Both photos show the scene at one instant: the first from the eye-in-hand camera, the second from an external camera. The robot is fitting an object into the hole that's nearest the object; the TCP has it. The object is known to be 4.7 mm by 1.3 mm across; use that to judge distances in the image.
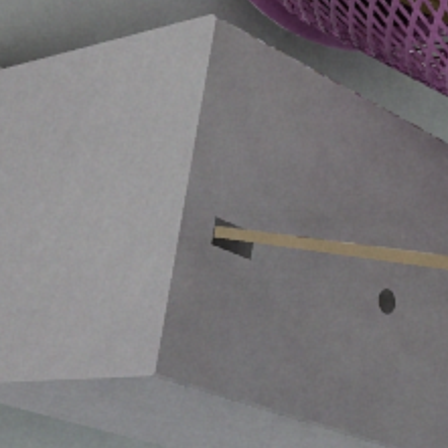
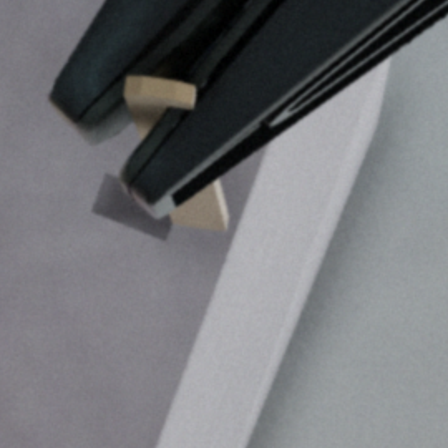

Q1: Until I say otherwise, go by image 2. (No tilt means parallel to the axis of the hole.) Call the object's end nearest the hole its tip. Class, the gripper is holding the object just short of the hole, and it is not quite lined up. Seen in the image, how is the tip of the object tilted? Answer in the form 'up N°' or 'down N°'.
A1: down 9°

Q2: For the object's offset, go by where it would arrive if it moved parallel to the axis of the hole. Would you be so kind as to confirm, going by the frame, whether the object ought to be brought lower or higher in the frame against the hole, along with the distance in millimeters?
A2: Higher, 0.7 mm

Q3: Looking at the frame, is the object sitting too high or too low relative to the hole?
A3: Too low

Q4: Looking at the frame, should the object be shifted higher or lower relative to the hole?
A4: Higher

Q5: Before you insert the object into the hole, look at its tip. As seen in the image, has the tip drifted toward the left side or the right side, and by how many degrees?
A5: The left side, 9 degrees

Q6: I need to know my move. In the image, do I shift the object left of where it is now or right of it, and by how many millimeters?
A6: Left of it, 6.9 mm

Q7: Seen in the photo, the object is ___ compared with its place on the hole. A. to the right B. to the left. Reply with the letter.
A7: A

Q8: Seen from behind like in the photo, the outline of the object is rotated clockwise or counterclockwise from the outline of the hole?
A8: counterclockwise

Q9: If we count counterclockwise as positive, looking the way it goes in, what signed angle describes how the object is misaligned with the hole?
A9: 13°

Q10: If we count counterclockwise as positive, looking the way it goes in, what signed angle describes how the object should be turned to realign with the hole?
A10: -13°

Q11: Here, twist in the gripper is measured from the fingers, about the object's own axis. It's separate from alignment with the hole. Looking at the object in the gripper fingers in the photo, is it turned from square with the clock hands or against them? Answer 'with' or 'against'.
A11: against

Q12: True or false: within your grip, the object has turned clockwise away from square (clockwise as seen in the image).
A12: False
